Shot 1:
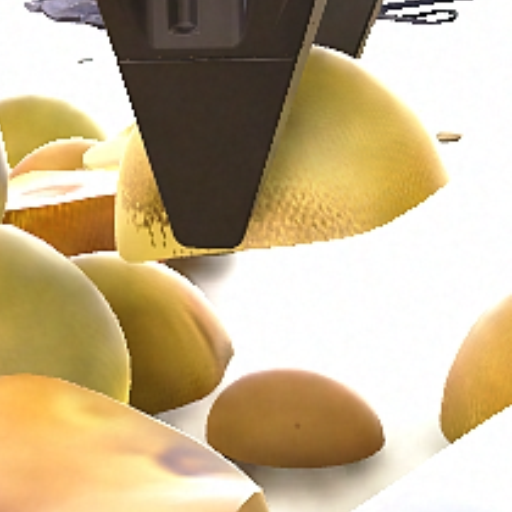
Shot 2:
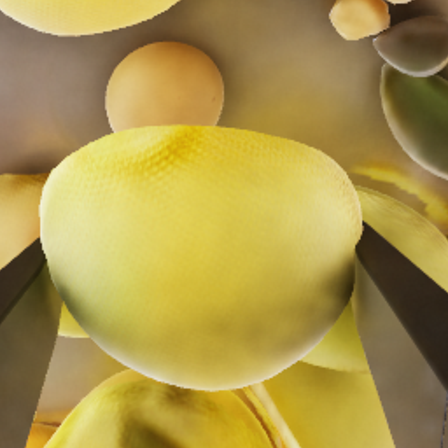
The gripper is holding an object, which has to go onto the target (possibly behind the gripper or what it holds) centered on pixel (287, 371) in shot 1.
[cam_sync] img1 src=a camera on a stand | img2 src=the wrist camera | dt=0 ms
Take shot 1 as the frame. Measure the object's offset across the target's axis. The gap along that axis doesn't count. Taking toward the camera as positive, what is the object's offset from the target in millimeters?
8 mm
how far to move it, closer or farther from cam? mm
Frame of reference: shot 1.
farther, 8 mm
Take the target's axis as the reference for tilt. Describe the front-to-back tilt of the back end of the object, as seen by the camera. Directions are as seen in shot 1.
Leaning away from the camera
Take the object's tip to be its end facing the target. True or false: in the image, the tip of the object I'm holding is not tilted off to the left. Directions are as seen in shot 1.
True
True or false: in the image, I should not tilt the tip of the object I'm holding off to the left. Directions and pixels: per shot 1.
False
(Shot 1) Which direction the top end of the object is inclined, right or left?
It is inclined to the left.
